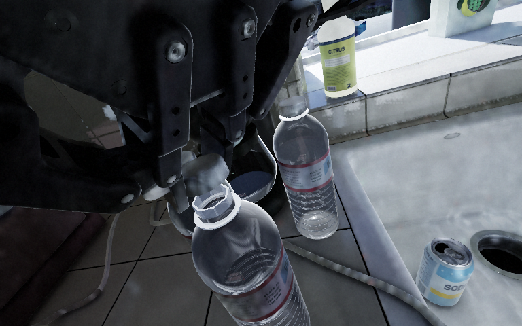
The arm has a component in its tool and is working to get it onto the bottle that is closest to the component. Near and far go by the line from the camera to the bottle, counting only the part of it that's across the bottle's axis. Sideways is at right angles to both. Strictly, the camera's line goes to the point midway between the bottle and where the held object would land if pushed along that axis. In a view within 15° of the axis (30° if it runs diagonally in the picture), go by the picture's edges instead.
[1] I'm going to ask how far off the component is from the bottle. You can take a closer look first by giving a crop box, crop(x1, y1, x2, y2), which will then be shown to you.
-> crop(170, 150, 270, 250)
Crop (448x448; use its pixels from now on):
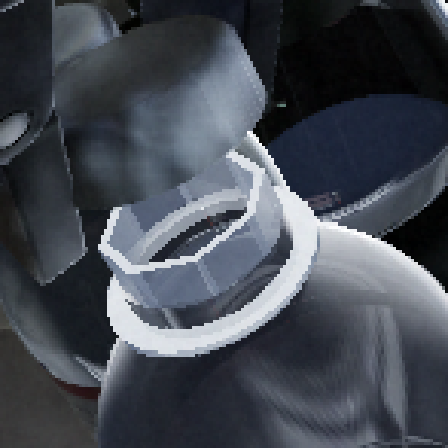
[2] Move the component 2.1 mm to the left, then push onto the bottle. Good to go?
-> No. Swing the component's top 6° nearer to the camera, pivoting on its bottom. Then make that move, and guide it straight on.
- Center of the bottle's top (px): (181, 207)
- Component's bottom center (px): (162, 139)
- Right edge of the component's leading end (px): (262, 86)
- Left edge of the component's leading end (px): (56, 195)
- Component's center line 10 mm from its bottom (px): (128, 76)
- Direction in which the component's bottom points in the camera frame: [0.33, 0.84, 0.43]
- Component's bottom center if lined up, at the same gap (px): (149, 148)
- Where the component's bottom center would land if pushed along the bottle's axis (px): (194, 198)
